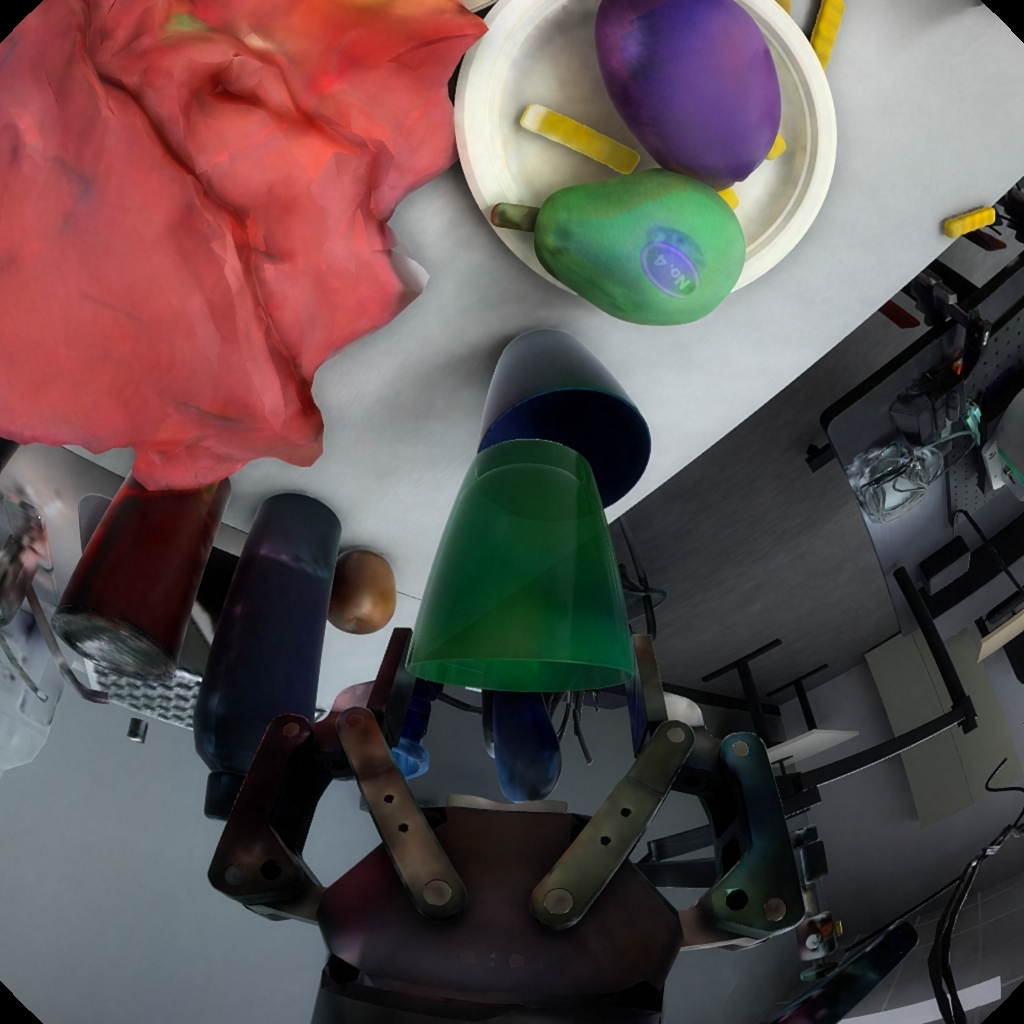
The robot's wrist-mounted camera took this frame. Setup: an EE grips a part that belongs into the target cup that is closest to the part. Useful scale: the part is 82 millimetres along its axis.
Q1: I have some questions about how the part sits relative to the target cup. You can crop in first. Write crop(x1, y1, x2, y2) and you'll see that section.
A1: crop(270, 190, 810, 730)
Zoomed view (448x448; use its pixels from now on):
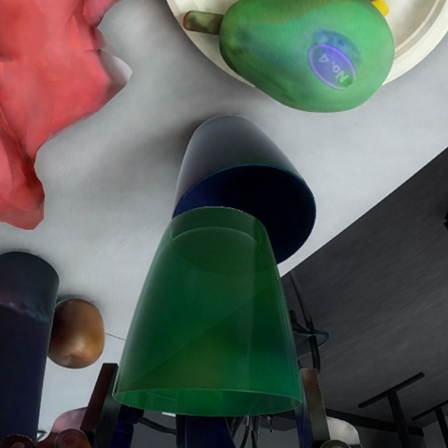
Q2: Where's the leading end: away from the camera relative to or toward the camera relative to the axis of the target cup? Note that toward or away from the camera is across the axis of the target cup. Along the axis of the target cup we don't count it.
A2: Toward
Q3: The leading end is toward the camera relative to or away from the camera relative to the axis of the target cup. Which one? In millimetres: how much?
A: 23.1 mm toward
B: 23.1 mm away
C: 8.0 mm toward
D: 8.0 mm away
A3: C
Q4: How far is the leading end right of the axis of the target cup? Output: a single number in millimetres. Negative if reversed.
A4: -15.9
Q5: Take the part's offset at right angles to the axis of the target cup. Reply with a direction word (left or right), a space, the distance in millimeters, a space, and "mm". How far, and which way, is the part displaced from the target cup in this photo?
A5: left 15.9 mm
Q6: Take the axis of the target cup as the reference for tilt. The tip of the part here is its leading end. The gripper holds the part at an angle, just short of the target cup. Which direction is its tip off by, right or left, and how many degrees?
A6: Right, 9 degrees
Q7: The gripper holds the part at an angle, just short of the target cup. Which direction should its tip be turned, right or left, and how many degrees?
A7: Left, 9 degrees
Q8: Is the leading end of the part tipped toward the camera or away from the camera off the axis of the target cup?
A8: Toward
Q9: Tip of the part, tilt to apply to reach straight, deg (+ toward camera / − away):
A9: -13°
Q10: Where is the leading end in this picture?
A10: (215, 235)
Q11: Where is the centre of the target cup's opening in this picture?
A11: (245, 225)
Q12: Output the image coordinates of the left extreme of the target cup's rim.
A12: (175, 238)
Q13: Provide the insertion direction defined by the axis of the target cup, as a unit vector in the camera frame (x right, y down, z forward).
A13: [-0.08, -0.74, 0.67]
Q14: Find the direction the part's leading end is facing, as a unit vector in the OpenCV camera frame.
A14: [0.04, -0.88, 0.47]
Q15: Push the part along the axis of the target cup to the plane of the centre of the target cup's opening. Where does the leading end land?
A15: (213, 219)
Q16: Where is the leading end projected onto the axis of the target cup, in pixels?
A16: (249, 241)
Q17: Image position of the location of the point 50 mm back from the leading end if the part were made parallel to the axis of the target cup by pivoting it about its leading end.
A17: (227, 320)
